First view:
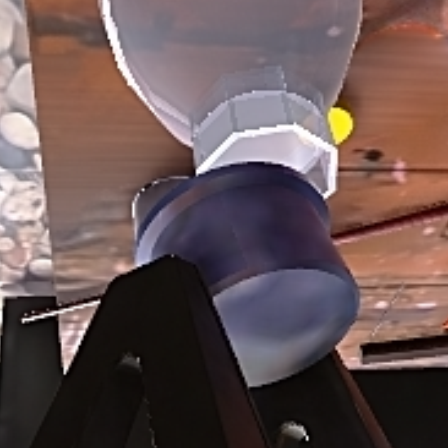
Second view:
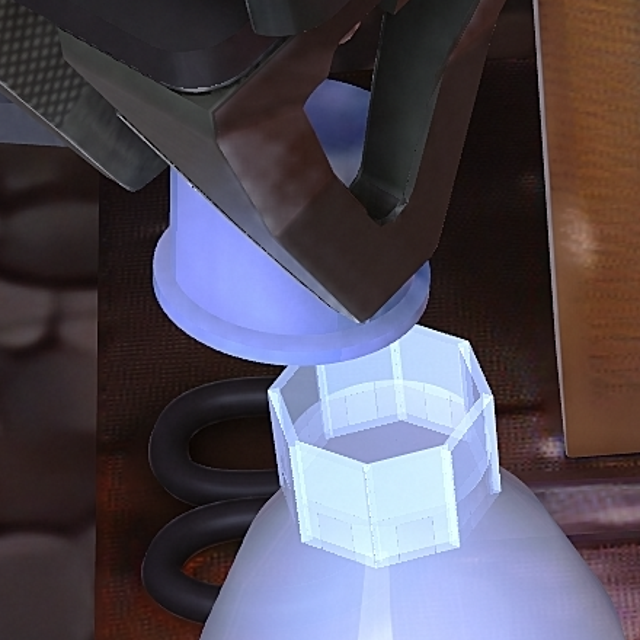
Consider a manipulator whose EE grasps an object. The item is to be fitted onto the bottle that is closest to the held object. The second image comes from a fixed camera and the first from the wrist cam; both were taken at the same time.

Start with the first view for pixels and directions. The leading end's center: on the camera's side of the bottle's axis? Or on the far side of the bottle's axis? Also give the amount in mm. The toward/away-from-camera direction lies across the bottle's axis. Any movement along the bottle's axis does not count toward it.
camera's side, 5.2 mm

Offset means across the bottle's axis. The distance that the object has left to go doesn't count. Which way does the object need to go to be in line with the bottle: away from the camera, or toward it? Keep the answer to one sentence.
It needs to go away from the camera.

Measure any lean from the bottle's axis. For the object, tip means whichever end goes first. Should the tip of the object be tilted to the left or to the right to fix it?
The tip should be tilted to the right.

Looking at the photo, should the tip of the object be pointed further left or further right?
It should be pointed further right.

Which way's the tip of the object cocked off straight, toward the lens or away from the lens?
Away

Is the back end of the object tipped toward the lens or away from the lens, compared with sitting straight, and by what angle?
Toward the lens, 2°

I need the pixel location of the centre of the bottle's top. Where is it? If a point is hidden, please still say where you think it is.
[267, 181]

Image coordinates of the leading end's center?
[231, 240]

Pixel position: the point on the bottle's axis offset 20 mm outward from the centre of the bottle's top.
[285, 264]

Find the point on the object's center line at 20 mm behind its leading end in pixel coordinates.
[267, 333]

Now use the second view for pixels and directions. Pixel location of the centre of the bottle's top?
[380, 393]

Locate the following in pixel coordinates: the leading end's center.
[291, 280]

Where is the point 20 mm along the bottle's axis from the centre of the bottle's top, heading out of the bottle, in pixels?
[366, 269]

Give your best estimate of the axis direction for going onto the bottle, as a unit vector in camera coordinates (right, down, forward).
[0.07, 0.76, 0.65]

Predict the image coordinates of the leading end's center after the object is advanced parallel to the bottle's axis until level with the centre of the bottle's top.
[304, 384]

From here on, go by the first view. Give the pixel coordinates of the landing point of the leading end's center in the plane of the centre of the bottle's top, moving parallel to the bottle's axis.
[220, 169]

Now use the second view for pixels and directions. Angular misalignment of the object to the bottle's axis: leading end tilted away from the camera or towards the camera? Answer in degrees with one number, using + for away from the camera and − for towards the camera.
-4

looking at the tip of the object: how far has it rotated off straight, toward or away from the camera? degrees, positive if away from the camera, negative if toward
-4°
